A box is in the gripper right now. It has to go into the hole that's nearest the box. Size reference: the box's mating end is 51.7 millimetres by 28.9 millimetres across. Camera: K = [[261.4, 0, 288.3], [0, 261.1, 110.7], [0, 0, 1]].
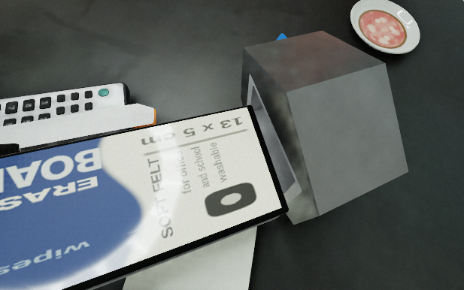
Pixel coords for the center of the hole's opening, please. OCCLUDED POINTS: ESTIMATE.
(268, 140)
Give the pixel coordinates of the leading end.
(264, 162)
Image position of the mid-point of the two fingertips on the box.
(29, 232)
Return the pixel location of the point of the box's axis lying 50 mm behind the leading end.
(152, 195)
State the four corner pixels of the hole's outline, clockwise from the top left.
(252, 84), (295, 181), (284, 193), (249, 111)
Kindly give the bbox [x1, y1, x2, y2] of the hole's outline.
[249, 84, 295, 193]
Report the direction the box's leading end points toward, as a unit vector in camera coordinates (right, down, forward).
[0.91, -0.21, 0.37]
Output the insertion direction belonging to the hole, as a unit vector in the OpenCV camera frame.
[0.90, -0.29, 0.34]
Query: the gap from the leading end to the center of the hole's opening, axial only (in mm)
8.6 mm
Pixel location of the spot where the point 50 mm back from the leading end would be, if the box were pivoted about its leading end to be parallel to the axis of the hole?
(155, 203)
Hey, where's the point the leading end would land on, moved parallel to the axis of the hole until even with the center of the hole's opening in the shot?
(280, 156)
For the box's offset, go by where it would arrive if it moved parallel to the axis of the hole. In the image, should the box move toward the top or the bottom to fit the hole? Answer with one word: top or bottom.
top
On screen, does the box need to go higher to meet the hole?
Yes
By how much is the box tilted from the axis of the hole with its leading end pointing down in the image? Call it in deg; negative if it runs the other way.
4
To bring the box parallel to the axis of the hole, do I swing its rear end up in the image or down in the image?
down
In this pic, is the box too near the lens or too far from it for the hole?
Too near
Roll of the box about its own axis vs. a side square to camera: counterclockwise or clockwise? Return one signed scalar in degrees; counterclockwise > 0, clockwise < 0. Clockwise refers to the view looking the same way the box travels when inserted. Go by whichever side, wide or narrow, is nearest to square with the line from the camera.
13
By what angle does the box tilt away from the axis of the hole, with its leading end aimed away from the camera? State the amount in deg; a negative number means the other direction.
3
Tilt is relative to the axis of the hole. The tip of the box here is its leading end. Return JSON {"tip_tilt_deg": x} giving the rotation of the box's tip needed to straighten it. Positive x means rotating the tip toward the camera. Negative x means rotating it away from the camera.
{"tip_tilt_deg": 3}
